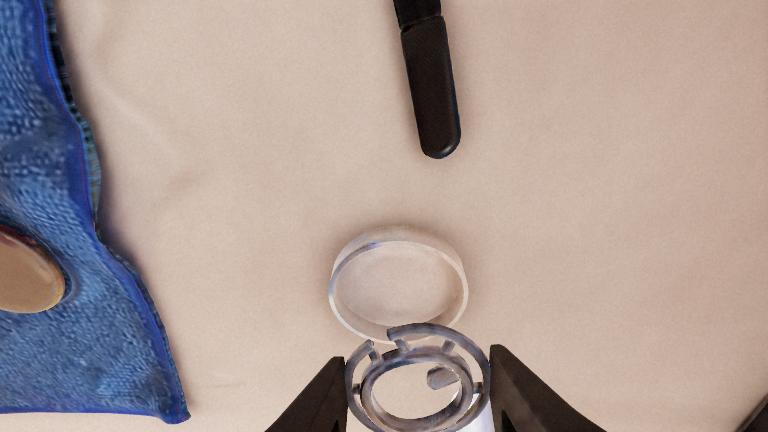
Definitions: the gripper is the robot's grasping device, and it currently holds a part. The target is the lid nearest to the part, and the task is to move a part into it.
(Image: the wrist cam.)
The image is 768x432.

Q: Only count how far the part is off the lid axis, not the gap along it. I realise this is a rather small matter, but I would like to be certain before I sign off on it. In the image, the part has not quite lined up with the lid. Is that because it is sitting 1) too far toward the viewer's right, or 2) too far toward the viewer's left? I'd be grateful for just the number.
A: 1

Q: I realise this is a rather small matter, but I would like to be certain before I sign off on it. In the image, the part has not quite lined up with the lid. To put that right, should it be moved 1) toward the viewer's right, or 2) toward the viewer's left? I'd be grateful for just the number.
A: 2

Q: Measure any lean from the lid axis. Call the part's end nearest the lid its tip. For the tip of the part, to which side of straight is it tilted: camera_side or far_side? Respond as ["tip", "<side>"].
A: ["tip", "far_side"]

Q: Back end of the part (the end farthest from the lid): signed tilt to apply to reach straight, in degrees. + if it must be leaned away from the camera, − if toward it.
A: 7.8°

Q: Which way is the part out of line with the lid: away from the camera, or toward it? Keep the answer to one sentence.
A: It is out of line toward the camera.

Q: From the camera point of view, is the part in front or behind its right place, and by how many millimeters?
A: In front, 5 mm

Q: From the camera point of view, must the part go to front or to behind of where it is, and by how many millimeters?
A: To behind, 5 mm
